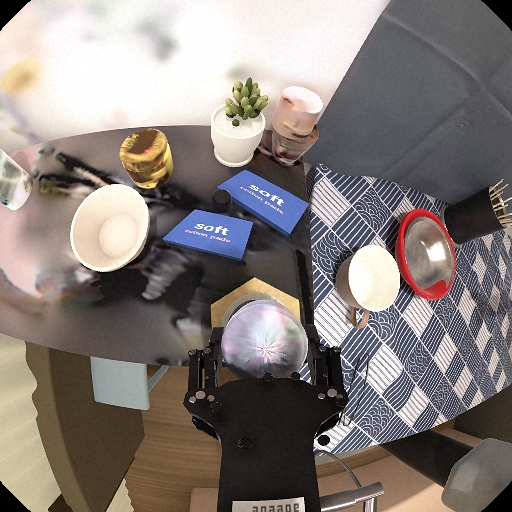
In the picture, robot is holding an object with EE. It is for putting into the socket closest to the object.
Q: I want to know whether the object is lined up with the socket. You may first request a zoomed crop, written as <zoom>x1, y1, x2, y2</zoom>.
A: <zoom>190, 250, 330, 390</zoom>
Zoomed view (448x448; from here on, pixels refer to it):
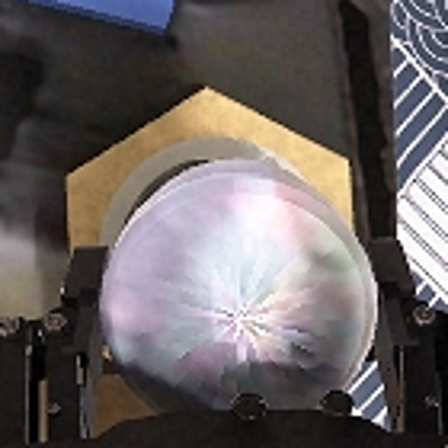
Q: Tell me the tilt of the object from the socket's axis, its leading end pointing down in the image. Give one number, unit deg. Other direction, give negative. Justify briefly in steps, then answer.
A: Leading end at [236, 265]
30 mm back along its center line: [237, 293]
If it were straight, that would be at [260, 279]
The difference has a component of 14.2 px down in the image
At about 4.13 px/mm, that's 14.2 / 4.13 = 3.4 mm
Its back end leans asin(3.4 / 30) = 7° that way, so its leading end points up in the image
So: -7
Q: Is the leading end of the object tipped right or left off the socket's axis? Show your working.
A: Leading end at [236, 265]
30 mm back along its center line: [237, 293]
If it were straight, that would be at [260, 279]
The difference has a component of 22.2 px left
At about 4.17 px/mm, that's 22.2 / 4.17 = 5.3 mm
Its back end leans asin(5.3 / 30) = 10° that way, so its leading end points right
So: Right
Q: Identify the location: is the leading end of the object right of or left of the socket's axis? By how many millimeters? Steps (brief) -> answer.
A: Leading end at [236, 265], socket at [217, 252]
Gap along the axis ≈ 36.6 mm
Pushed straight in, it lands at [215, 253]
Its miss has a component of 2.1 px left
Scale that way ≈ 3.07 px/mm
Offset = 2.1 / 3.07 = 0.7 mm
So: 0.7 mm left
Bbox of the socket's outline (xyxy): [120, 157, 310, 345]
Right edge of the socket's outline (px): [310, 249]
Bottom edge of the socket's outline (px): [217, 346]
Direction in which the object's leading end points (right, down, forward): [0.02, 0.10, 0.99]
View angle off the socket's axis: 11°
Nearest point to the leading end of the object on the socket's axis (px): [239, 264]
